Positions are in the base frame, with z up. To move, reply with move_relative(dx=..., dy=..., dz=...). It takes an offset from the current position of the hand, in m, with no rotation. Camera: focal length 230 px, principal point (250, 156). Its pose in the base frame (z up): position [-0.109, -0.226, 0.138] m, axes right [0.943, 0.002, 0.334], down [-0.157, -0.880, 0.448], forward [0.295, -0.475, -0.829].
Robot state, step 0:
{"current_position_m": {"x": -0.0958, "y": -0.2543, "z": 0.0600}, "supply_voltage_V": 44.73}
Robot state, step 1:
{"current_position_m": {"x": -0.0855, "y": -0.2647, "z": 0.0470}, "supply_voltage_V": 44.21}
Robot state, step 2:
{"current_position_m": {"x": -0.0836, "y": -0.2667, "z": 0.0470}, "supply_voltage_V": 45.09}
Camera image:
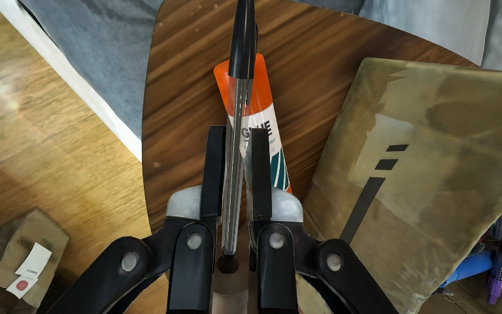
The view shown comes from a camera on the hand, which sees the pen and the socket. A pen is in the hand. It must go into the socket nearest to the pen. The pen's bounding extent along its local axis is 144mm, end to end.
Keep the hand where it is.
move_relative(dx=0.0000, dy=0.0000, dz=0.0000)
